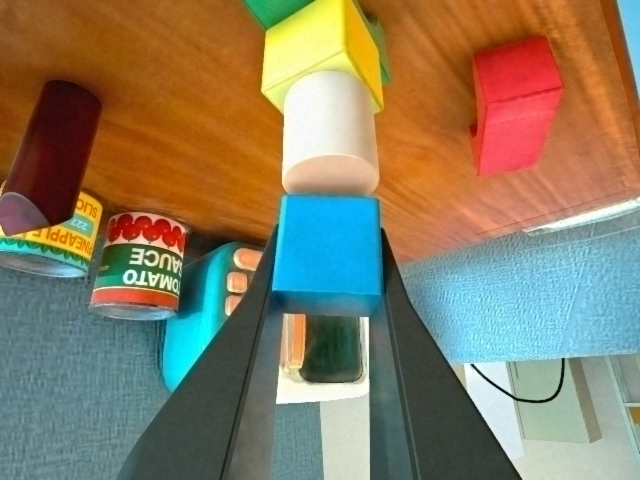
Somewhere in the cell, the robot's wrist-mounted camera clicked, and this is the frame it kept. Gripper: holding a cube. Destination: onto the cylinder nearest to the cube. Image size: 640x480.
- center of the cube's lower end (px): [329, 218]
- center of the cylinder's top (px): [330, 184]
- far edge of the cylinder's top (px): [331, 207]
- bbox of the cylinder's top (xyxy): [282, 154, 379, 207]
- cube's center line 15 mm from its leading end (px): [327, 261]
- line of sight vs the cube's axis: 63 degrees
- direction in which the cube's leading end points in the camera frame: [0.04, -0.91, 0.40]
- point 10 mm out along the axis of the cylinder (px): [331, 214]
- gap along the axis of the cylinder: 3.9 mm
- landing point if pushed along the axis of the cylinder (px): [329, 207]
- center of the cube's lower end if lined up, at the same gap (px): [331, 195]
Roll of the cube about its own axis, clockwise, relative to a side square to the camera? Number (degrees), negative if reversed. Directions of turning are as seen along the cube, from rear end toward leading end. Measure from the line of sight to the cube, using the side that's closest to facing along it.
0
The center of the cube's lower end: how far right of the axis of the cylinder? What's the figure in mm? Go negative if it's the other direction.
-0.7
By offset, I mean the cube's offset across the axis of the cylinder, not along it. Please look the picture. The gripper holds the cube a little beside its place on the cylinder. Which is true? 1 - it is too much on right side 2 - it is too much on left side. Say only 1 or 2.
2
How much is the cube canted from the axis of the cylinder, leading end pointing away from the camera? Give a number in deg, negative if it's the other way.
1
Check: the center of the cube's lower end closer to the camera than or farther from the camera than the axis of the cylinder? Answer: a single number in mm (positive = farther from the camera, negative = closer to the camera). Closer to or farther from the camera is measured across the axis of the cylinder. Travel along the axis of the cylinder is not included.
14.6
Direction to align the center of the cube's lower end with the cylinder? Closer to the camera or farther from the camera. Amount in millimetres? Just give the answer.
14.6 mm closer
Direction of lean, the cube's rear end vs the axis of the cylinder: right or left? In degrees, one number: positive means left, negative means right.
3
